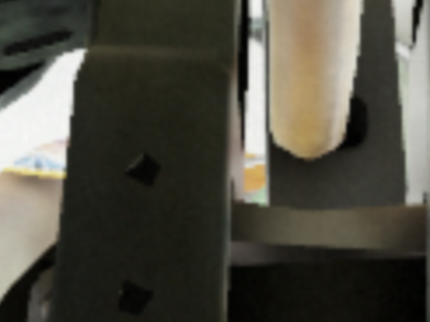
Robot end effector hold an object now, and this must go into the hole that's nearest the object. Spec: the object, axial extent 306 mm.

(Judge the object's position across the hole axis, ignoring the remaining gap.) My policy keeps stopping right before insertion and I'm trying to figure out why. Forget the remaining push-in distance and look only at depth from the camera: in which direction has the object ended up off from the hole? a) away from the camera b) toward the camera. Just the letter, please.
b
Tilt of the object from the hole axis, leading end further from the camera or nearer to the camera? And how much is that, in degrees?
1.2 deg further
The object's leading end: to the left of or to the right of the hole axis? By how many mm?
4 mm left
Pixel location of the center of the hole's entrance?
(329, 119)
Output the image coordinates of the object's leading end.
(308, 129)
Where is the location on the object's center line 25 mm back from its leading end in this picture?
(310, 88)
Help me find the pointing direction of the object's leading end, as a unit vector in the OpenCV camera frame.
[0.03, 0.48, 0.87]
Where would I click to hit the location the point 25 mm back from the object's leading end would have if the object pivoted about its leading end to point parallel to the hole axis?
(312, 85)
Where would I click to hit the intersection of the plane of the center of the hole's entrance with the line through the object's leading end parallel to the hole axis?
(308, 130)
